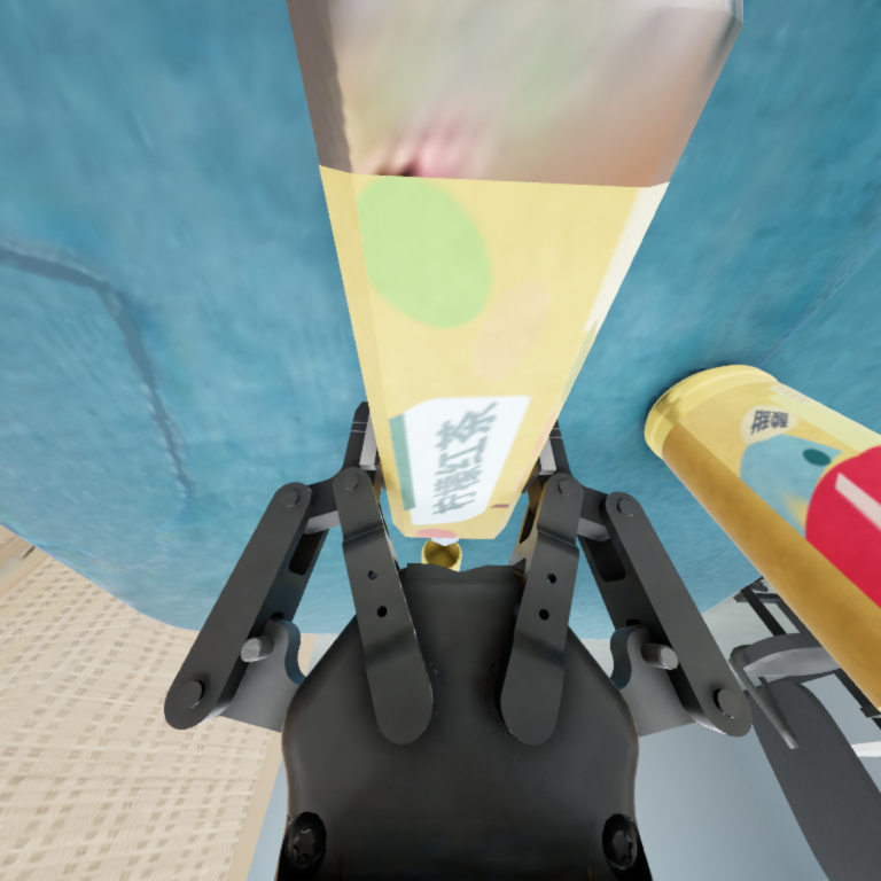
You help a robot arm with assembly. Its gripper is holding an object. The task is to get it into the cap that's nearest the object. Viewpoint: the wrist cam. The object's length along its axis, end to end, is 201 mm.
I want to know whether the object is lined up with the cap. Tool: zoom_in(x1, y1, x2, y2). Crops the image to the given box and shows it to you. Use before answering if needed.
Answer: zoom_in(330, 420, 540, 630)
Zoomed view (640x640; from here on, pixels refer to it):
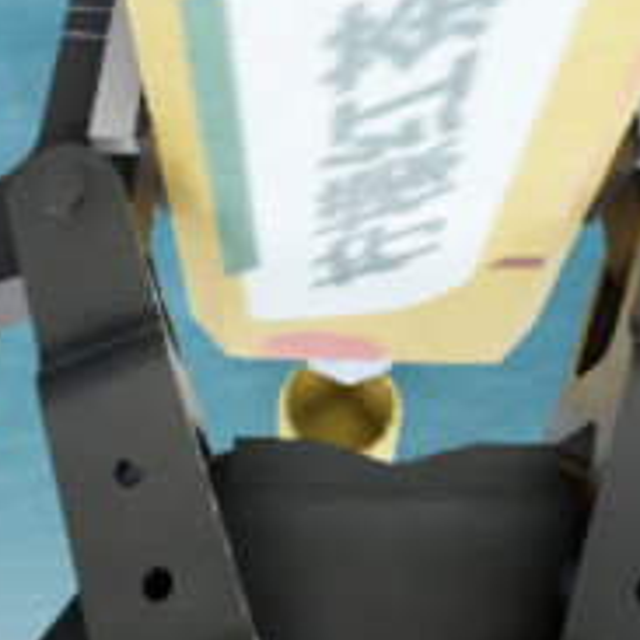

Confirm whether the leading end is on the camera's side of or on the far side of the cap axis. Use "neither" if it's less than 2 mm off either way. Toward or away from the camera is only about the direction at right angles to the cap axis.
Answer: Far side

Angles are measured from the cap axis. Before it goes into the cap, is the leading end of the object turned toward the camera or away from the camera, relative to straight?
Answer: away

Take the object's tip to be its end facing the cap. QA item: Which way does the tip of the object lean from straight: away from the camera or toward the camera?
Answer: The tip leans 11° away from the camera.

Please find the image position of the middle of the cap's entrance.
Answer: (339, 403)

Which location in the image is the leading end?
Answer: (349, 331)

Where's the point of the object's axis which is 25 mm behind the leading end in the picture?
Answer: (354, 279)

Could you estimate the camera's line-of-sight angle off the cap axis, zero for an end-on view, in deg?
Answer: 30

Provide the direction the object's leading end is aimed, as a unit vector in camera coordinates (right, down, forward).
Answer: [-0.03, 0.65, 0.76]

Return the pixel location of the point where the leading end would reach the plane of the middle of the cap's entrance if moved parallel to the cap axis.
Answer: (343, 390)
